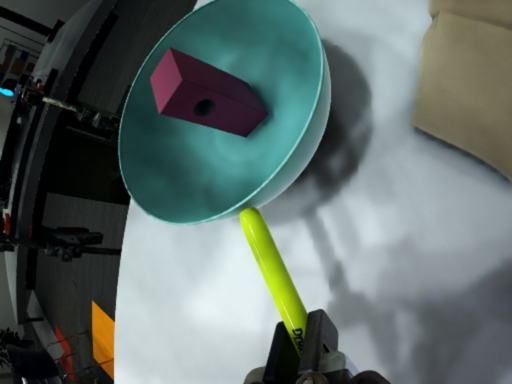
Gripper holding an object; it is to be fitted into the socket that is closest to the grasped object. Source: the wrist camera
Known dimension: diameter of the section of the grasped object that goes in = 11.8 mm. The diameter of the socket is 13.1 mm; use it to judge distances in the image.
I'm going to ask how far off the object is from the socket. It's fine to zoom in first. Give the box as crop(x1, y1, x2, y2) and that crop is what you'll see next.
crop(90, 60, 360, 330)
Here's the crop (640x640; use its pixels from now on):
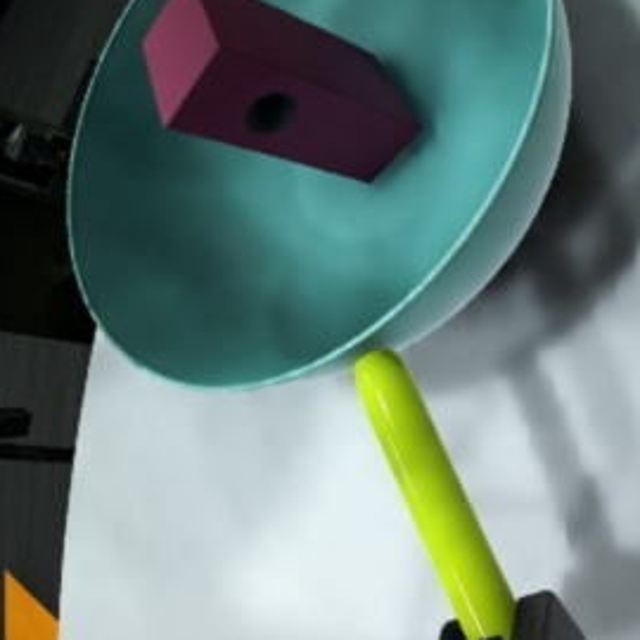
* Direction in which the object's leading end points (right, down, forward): [-0.40, -0.87, 0.27]
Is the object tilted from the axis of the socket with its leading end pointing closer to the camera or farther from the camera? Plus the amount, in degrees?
8° closer
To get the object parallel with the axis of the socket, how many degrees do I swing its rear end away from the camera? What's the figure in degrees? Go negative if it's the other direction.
-8
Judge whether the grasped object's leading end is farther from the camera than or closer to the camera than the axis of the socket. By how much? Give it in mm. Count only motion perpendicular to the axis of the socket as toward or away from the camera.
0.6 mm closer
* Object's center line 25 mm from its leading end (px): (422,466)
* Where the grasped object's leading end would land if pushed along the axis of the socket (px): (264,114)
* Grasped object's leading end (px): (372,355)
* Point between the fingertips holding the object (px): (515,631)
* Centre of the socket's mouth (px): (271,113)
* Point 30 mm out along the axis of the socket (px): (306,193)
